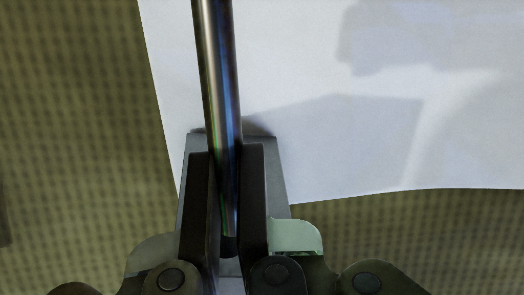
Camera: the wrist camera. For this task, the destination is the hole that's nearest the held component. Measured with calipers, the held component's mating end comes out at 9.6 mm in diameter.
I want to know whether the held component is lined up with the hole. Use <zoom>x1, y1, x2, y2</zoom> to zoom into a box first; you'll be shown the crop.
<zoom>170, 115, 350, 295</zoom>
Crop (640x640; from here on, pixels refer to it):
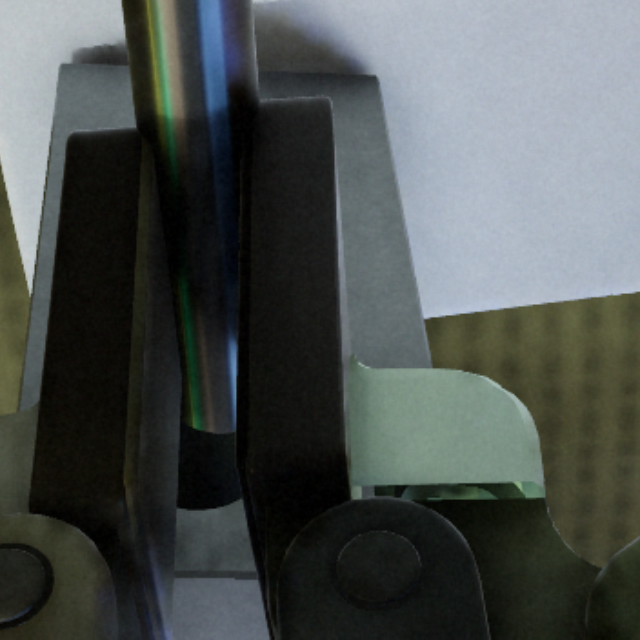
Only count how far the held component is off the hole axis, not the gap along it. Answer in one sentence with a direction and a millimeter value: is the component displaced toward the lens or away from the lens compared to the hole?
It is displaced 4 mm toward the lens.
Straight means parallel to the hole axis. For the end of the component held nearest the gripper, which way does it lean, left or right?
left
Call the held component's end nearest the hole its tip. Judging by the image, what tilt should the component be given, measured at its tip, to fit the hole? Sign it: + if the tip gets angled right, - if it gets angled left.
-7.5°
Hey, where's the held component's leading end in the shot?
(225, 402)
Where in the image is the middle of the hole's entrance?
(195, 463)
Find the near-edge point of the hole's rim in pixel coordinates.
(191, 510)
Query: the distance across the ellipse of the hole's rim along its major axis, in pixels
133 px
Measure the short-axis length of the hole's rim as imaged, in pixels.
91 px
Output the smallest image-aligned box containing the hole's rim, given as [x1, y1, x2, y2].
[128, 418, 261, 510]
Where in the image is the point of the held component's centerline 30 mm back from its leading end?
(196, 94)
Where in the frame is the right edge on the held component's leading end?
(282, 399)
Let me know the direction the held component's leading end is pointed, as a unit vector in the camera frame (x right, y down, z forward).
[0.05, 0.86, 0.51]
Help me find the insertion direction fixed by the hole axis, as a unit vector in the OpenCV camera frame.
[-0.08, 0.86, 0.51]
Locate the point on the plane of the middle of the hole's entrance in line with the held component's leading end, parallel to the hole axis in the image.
(219, 497)
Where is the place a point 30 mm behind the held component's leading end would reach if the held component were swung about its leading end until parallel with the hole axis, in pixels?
(247, 95)
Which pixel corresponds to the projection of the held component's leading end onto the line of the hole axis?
(201, 368)
